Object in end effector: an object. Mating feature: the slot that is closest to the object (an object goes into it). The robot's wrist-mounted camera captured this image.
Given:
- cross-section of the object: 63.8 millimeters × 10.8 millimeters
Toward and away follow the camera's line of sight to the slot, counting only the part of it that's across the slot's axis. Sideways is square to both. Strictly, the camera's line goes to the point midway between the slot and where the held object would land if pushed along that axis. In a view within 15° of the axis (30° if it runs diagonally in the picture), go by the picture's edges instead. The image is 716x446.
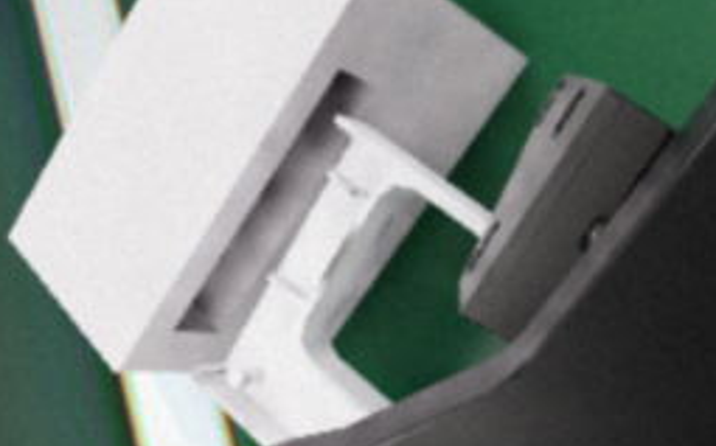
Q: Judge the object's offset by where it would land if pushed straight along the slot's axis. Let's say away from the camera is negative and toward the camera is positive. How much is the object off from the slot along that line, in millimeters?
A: +6.7 mm
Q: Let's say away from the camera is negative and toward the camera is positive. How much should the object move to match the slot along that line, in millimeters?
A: -6.7 mm
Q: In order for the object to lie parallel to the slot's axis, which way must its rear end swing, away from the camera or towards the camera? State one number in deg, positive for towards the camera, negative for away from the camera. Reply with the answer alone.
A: +4
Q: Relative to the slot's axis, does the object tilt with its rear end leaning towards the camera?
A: no
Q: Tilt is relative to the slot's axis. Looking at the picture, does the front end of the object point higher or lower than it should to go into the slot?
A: lower
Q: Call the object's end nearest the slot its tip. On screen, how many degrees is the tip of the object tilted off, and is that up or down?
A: 5°, down
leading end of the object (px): [275, 253]
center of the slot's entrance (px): [275, 212]
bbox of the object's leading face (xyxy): [190, 114, 365, 377]
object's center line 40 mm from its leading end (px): [416, 370]
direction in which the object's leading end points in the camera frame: [-0.72, -0.59, 0.37]
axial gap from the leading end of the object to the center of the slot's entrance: 12.4 mm
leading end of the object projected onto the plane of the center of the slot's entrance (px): [241, 219]
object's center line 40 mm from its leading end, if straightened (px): [400, 380]
